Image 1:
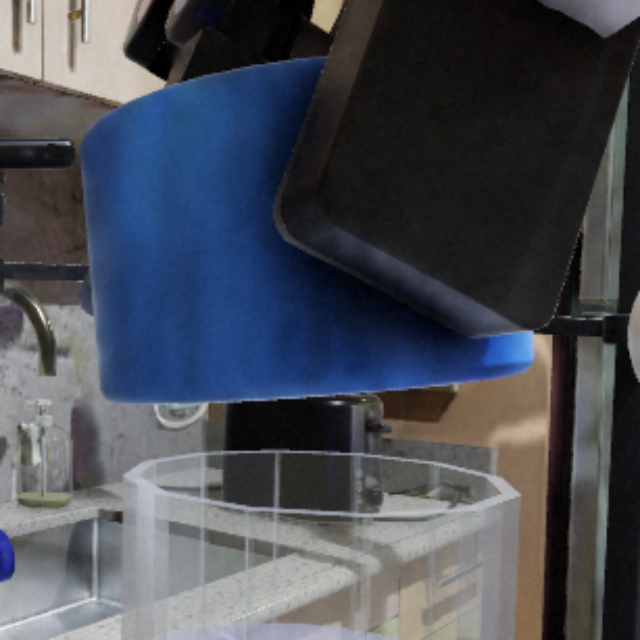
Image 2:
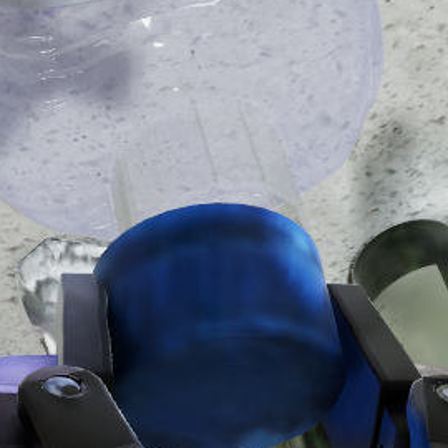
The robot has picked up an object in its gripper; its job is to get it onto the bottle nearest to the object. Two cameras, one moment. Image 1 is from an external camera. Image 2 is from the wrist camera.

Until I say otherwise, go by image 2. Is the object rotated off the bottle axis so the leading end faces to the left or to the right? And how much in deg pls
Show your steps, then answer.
Leading end at (205, 275)
20 mm back along its center line: (217, 371)
If it were straight, that would be at (227, 365)
The difference has a component of 10.2 px to the left
At about 6.01 px/mm, that's 10.2 / 6.01 = 1.7 mm
Its rear end leans asin(1.7 / 20) = 5° that way, so its leading end points to the right
So: 5° right

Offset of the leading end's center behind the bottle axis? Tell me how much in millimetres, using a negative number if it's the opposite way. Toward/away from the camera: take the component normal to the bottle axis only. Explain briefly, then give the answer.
Image 2: leading end at (205, 275), bottle at (219, 251)
Image 1: leading end at (309, 388), bottle at (312, 476)
Let g be the gap along the axis, d the offset away from image 2's camera, and s the offset to the right in image 2
s ≈ -3.7 mm
In image 2 it looks 3.6 mm out along the axis: 0.76 g + 0.65 d + 0.01 s = 3.6
In image 1 it looks 8.9 mm out along the axis: 0.99 g - 0.13 d - 0.1 s = 8.9
Solving: g = 8.1 mm, d = -3.9 mm
So: -3.9

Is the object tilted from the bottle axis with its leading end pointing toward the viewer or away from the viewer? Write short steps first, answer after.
Leading end at (205, 275)
20 mm back along its center line: (217, 371)
If it were straight, that would be at (227, 365)
The difference has a component of 3.7 px away from the viewer
At about 3.32 px/mm, that's 3.7 / 3.32 = 1.1 mm
Its rear end leans asin(1.1 / 20) = 3° that way, so its leading end points toward the viewer
So: toward

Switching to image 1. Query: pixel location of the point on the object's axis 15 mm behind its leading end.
(298, 239)

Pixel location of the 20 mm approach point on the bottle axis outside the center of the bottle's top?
(317, 265)

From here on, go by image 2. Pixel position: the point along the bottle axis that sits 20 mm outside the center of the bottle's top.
(241, 335)

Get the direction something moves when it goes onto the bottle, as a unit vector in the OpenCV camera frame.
[-0.07, -0.67, 0.74]

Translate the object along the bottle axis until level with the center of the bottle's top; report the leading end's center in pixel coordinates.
(197, 243)

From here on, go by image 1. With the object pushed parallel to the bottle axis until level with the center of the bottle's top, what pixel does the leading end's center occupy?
(307, 467)
